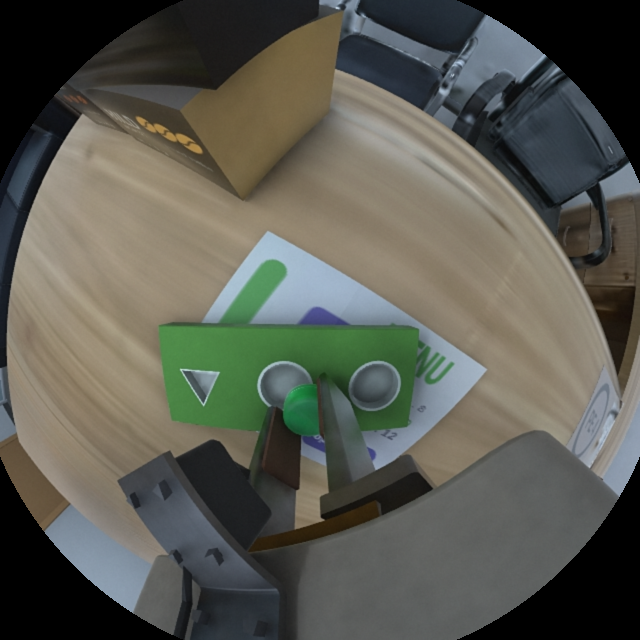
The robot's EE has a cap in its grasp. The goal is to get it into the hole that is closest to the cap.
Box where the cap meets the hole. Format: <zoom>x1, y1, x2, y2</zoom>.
<zoom>230, 310, 410, 490</zoom>
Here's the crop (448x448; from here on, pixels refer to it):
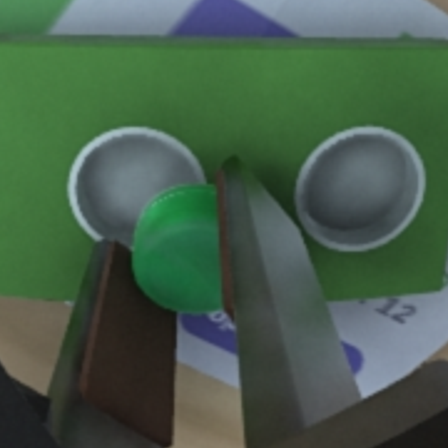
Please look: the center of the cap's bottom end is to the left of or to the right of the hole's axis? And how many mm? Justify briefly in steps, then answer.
Leading end at (196, 232), hole at (137, 193)
Gap along the axis ≈ 3.4 mm
Pushed straight in, it lands at (196, 226)
Its miss has a component of 61.9 px right
Scale that way ≈ 4.03 px/mm
Offset = 61.9 / 4.03 = 15.4 mm
Answer: 15.4 mm right
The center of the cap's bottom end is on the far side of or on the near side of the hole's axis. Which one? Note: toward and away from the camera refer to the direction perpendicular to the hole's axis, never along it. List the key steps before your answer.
Leading end at (196, 232), hole at (137, 193)
Gap along the axis ≈ 3.4 mm
Pushed straight in, it lands at (196, 226)
Its miss has a component of 26.0 px to the far side
Scale that way ≈ 3.63 px/mm
Offset = 26.0 / 3.63 = 7.2 mm
Answer: far side
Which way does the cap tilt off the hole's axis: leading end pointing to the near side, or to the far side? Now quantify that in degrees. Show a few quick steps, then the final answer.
If it were straight, the cap would be seen about 26° from end-on
It's seen about 36° from end-on
Its rear end leans 36 - 26 = 10° to the far side, so its leading end points to the near side
Answer: 10° to the near side
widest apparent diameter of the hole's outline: 125 px
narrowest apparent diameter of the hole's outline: 113 px
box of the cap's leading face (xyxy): [136, 182, 255, 276]
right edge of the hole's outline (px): (199, 200)
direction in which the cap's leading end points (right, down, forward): [-0.06, -0.28, 0.96]
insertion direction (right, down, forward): [-0.05, -0.10, 0.99]
